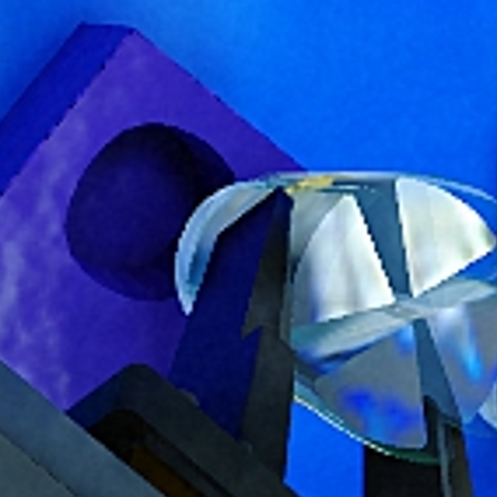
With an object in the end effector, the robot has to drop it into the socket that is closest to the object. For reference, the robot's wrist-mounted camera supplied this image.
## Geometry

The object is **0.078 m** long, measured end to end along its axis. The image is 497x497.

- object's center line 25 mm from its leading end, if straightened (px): [299, 292]
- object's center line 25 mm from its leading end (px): [296, 276]
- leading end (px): [250, 262]
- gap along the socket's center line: 0.019 m
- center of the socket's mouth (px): [155, 212]
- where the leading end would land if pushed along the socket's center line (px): [220, 243]

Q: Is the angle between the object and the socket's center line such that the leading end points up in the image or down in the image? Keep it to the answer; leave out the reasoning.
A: down

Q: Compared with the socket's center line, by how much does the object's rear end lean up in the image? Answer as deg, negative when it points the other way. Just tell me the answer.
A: 8
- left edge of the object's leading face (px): [172, 273]

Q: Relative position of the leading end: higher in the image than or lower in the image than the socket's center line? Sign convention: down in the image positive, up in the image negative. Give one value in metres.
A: 0.009

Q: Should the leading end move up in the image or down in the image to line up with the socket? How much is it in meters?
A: 0.009 m up
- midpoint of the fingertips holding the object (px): [335, 296]

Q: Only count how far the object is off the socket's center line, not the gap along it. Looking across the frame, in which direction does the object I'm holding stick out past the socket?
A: To the right.

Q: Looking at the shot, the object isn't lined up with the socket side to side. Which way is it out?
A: Right
